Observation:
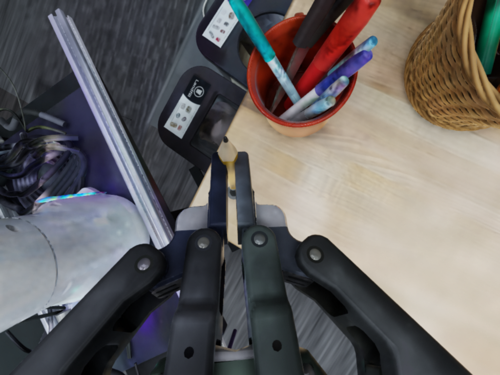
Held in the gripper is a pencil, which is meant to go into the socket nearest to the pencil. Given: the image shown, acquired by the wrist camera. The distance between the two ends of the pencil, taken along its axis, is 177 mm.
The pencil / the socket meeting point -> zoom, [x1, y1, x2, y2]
[180, 130, 280, 230]
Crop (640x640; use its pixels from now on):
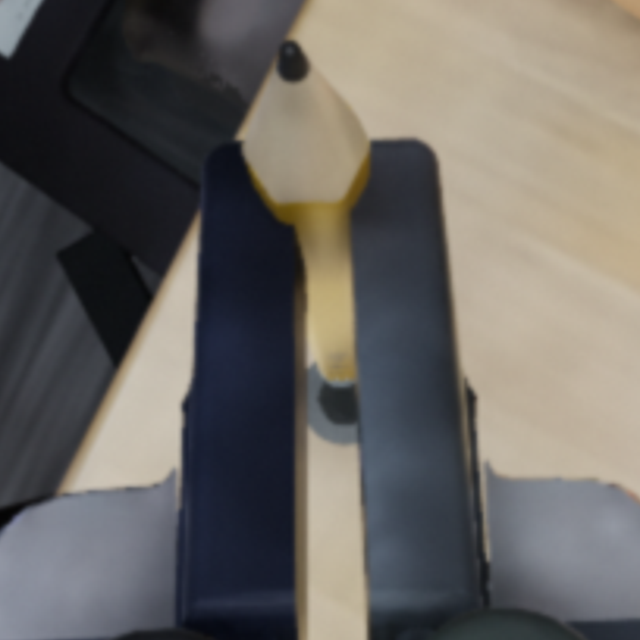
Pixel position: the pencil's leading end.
[341, 364]
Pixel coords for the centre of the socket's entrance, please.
[344, 398]
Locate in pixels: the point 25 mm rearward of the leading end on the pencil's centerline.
[339, 350]
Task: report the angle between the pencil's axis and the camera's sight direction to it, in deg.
5 degrees
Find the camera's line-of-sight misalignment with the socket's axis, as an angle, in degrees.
15 degrees
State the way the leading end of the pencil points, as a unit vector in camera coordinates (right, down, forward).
[-0.06, 0.09, 0.99]
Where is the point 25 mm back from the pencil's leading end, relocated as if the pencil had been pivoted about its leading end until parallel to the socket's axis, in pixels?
[300, 372]
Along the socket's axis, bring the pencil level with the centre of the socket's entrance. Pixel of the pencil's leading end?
[350, 363]
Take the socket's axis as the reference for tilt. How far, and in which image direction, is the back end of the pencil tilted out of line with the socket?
13° to the right
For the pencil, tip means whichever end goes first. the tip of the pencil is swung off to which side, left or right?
left
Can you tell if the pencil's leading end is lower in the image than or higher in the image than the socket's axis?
Higher
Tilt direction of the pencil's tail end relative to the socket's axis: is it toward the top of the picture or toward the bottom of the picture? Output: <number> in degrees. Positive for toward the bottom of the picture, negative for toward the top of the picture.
-8
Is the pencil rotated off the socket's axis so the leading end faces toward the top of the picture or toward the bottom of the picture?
Down
